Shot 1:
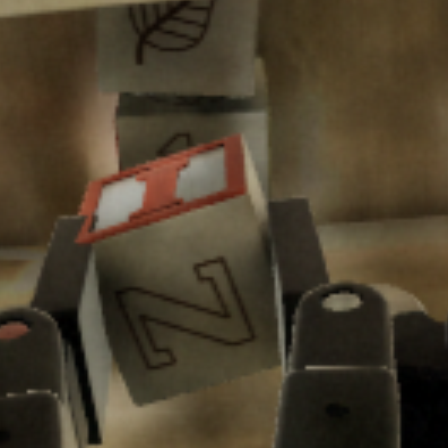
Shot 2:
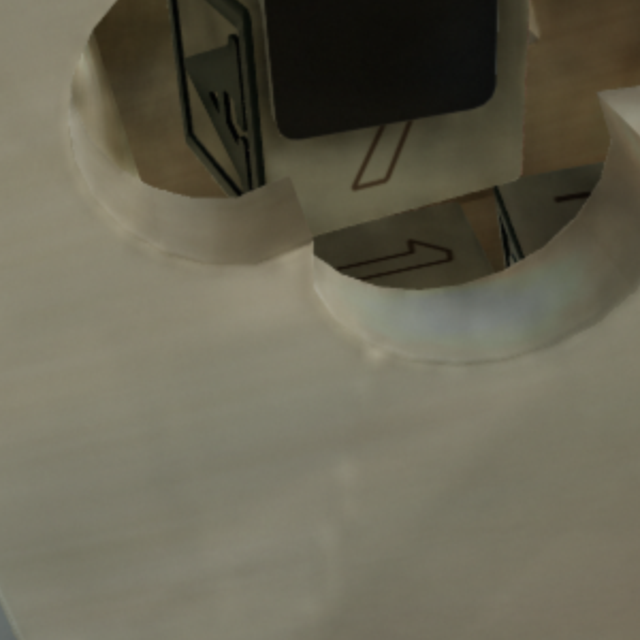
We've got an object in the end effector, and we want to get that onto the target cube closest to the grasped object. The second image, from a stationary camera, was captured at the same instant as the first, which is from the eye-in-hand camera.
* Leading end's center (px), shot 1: (191, 232)
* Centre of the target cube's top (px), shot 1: (195, 183)
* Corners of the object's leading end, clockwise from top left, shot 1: (86, 181), (241, 130), (292, 281), (145, 326)
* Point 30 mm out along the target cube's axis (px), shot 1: (189, 264)
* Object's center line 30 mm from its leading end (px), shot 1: (189, 307)
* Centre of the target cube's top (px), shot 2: (368, 279)
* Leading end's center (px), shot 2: (339, 161)
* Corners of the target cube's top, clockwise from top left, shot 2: (243, 245), (459, 196), (525, 323), (266, 373)
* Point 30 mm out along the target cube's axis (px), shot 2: (324, 82)
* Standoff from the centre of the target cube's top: 18.6 mm
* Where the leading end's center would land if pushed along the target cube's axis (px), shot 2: (365, 279)
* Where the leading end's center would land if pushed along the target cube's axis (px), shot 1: (194, 184)

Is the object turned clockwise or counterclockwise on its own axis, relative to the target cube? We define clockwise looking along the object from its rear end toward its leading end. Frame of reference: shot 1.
Counterclockwise

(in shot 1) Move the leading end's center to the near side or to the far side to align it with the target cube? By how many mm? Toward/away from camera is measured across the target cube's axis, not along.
Near side, 0.3 mm

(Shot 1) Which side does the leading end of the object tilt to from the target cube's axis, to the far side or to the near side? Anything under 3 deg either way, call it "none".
Far side

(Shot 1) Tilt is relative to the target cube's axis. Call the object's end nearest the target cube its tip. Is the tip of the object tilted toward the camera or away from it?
away
